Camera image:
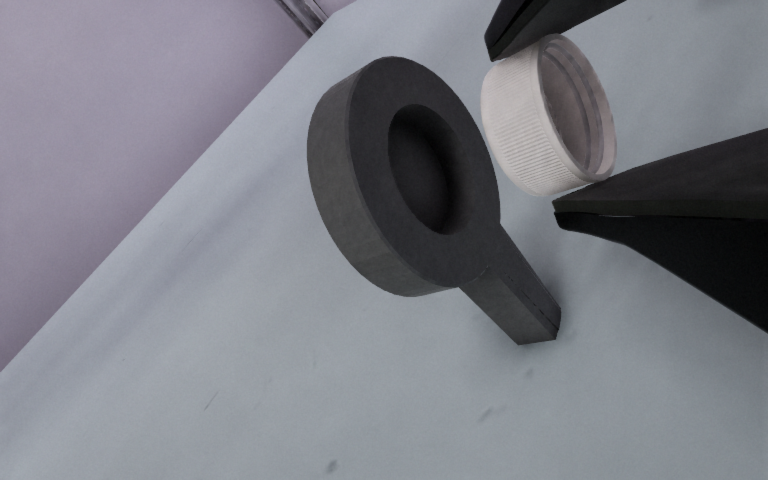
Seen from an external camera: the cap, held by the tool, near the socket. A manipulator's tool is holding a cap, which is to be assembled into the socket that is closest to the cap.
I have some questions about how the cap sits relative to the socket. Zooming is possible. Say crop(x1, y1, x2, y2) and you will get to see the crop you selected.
crop(320, 0, 680, 360)
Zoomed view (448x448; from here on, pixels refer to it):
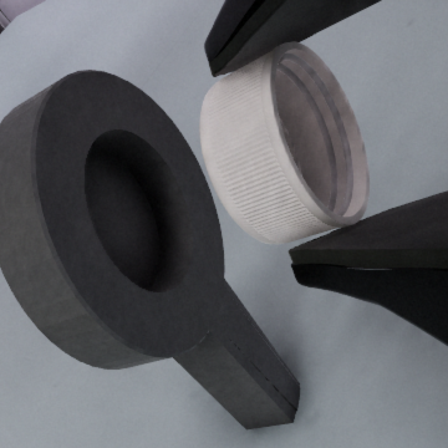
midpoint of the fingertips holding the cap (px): (325, 135)
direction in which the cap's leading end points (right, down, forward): [-0.69, 0.23, 0.68]
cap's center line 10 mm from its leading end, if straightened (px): (302, 141)
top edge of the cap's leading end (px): (216, 83)

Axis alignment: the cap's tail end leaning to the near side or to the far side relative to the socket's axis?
near side

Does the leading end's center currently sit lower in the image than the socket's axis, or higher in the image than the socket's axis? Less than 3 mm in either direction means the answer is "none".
none
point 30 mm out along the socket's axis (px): (285, 151)
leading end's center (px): (248, 164)
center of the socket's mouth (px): (142, 210)
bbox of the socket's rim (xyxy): [84, 129, 192, 292]
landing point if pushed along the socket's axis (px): (141, 208)
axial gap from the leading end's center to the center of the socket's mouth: 23 mm

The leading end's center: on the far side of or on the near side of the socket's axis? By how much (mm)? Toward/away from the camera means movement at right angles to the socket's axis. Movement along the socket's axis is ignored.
0 mm
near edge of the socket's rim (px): (94, 229)
